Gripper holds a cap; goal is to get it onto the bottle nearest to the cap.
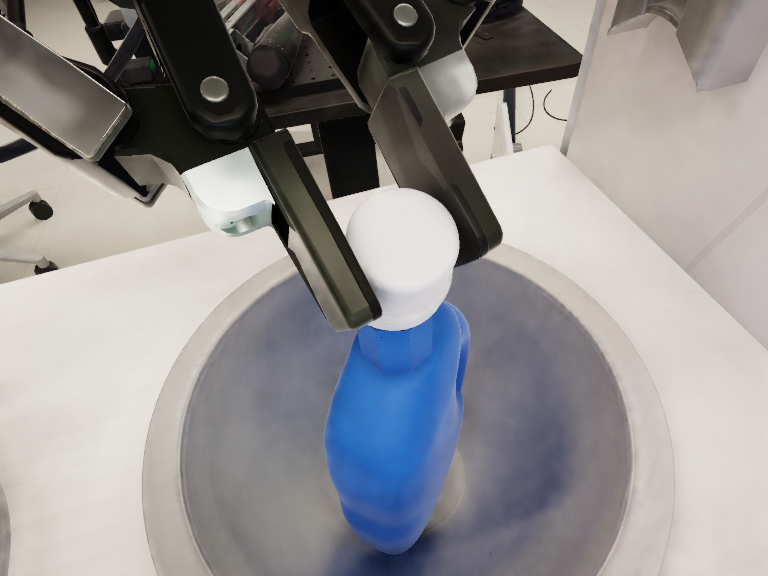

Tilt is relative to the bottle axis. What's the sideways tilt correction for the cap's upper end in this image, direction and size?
Left, 7°
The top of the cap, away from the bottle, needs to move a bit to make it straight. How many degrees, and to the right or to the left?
7° to the left
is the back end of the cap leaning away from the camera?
no
